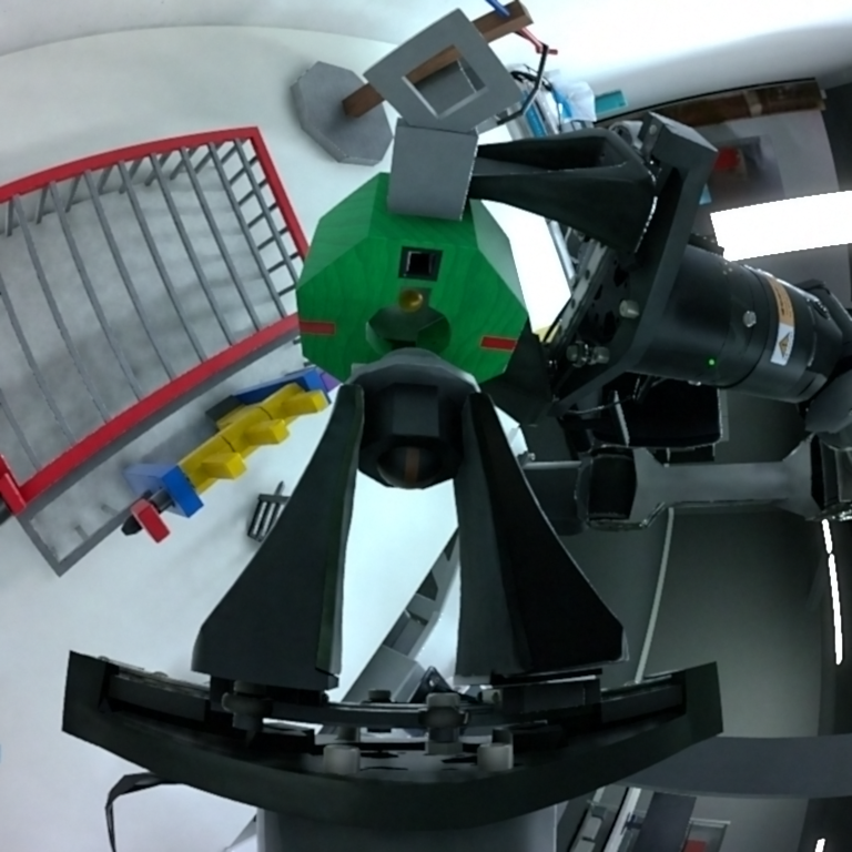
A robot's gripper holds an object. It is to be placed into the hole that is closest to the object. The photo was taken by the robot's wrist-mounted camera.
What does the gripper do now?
Tilt the object's back end 4° farther from the camera, pivoting on its leading end. Move the object 0.9 mm left and 8.0 mm closer to the camera. Then slide it straight in.
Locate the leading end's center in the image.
[411, 373]
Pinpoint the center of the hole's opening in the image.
[409, 333]
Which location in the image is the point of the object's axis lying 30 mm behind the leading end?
[409, 458]
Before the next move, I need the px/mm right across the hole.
3.4
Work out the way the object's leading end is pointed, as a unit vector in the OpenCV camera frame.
[-0.01, -0.80, 0.60]
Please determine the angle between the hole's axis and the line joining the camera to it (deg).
46°
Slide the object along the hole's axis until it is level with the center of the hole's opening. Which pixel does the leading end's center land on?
[411, 351]
